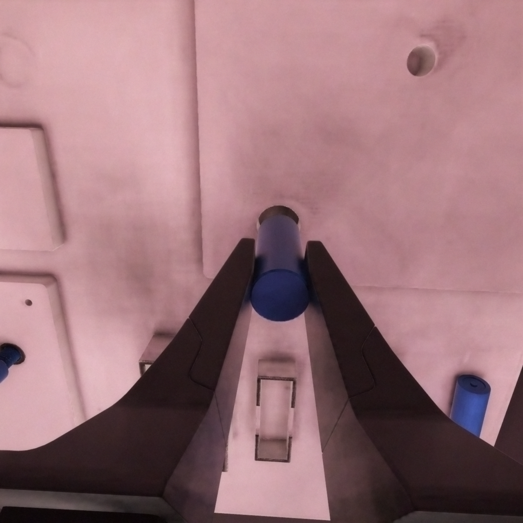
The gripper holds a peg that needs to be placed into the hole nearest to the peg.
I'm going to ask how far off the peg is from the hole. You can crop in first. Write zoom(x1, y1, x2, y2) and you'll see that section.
zoom(190, 150, 350, 310)
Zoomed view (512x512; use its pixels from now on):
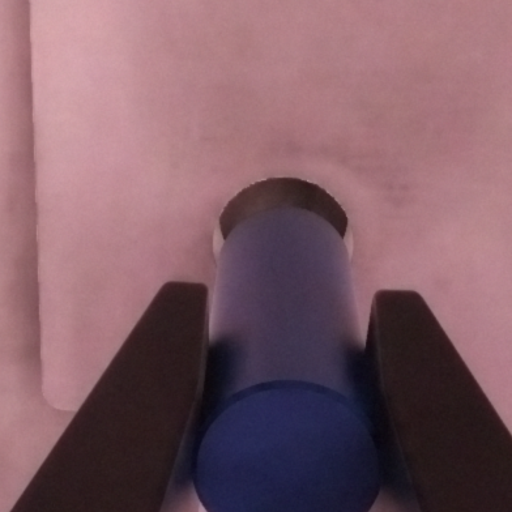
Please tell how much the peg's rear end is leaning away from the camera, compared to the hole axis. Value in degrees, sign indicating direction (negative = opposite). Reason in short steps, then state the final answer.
Leading end at [283, 268]
50 mm back along its center line: [287, 469]
If it were straight, that would be at [281, 454]
The difference has a component of 15.2 px away from the camera
At about 10.89 px/mm, that's 15.2 / 10.89 = 1.4 mm
Its rear end leans asin(1.4 / 50) = 2° that way, so its leading end points toward the camera
Answer: +2
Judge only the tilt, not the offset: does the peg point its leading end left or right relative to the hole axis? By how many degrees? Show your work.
Leading end at [283, 268]
50 mm back along its center line: [287, 469]
If it were straight, that would be at [281, 454]
The difference has a component of 5.9 px right
At about 12.19 px/mm, that's 5.9 / 12.19 = 0.5 mm
Its rear end leans asin(0.5 / 50) = 1° that way, so its leading end points left
Answer: left, 1°
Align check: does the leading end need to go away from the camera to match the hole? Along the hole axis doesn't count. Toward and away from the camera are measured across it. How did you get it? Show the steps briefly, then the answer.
Leading end at [283, 268], hole at [282, 246]
Gap along the axis ≈ 3.3 mm
Pushed straight in, it lands at [283, 260]
Its miss has a component of 14.0 px away from the camera
Scale that way ≈ 7.79 px/mm
Offset = 14.0 / 7.79 = 1.8 mm
Answer: no
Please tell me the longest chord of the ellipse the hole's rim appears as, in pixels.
140 px
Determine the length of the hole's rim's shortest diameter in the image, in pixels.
134 px
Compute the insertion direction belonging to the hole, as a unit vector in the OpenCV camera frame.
[0.05, -0.37, 0.93]
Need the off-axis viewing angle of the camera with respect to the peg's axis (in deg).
19°
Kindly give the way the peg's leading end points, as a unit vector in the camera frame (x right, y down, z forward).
[0.04, -0.40, 0.92]
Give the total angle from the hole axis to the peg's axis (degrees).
2°
